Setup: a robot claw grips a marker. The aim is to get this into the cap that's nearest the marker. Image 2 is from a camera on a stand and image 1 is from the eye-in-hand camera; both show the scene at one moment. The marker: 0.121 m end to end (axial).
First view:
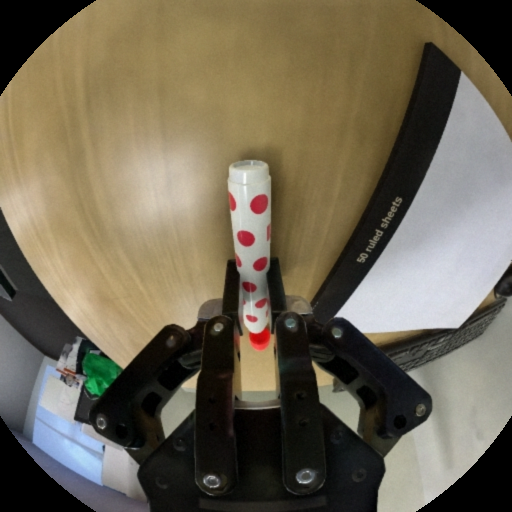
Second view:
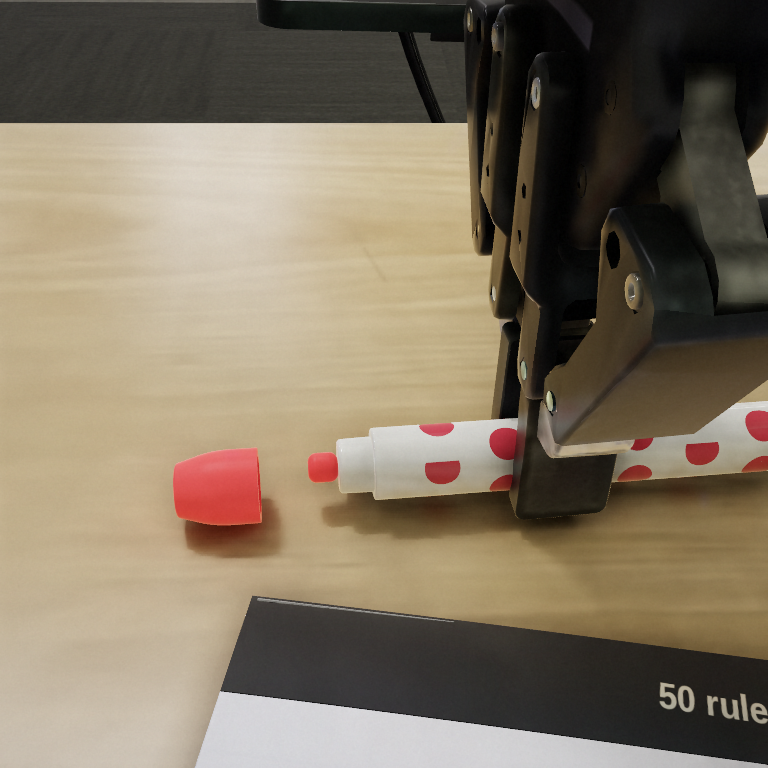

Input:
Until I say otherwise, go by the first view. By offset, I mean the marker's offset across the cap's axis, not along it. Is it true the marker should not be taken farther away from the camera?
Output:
No
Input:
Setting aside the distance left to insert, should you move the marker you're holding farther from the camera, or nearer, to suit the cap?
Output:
Farther
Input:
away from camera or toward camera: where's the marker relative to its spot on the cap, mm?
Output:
toward camera, 1.9 mm
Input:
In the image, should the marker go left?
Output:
No
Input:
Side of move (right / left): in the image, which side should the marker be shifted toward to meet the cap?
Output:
Right
